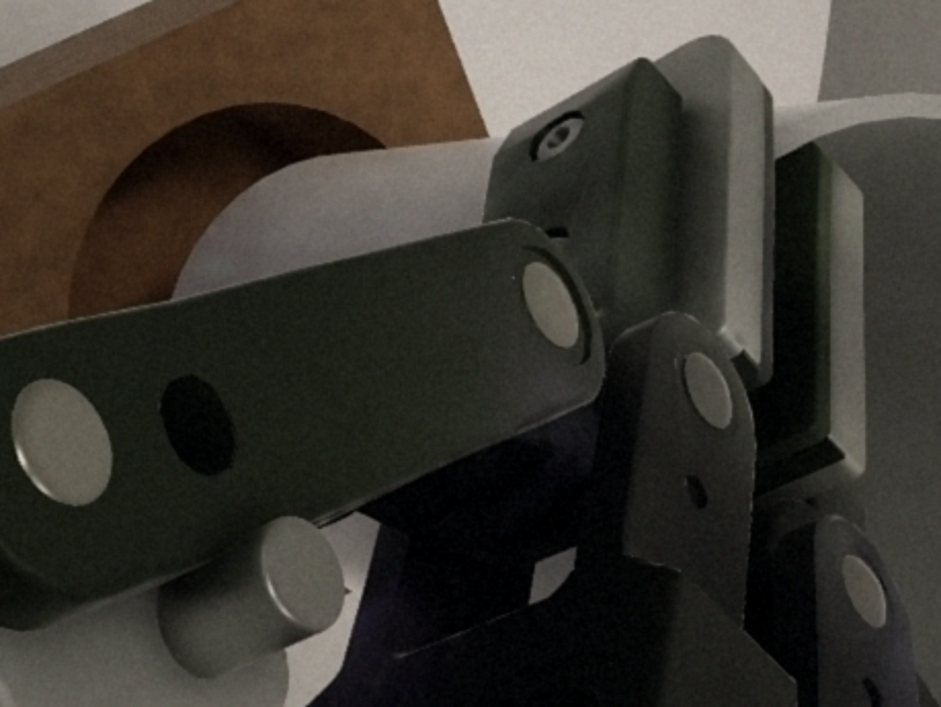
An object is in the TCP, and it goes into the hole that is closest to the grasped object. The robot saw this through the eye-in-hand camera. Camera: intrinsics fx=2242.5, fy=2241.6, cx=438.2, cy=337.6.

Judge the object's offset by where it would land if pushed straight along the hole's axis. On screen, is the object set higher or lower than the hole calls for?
lower
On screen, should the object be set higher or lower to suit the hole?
higher
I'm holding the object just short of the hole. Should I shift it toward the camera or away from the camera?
I should shift it toward the camera.
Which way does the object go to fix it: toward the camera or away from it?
Toward the camera, 3.6 mm.
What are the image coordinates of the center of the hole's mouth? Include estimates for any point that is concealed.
(269, 313)
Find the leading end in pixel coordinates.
(351, 353)
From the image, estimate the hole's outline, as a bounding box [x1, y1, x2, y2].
[68, 103, 454, 519]
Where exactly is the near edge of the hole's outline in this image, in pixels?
(72, 268)
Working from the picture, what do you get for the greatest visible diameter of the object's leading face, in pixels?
400
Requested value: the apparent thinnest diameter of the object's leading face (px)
360
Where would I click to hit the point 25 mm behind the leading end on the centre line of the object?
(439, 374)
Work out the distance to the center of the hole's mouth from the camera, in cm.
30.8 cm
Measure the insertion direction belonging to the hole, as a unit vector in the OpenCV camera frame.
[-0.46, -0.09, 0.88]
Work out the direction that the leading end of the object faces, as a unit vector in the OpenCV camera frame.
[-0.46, -0.09, 0.89]
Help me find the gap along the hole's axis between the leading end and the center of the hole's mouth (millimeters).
20.2
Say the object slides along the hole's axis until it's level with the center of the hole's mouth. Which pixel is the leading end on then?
(288, 339)
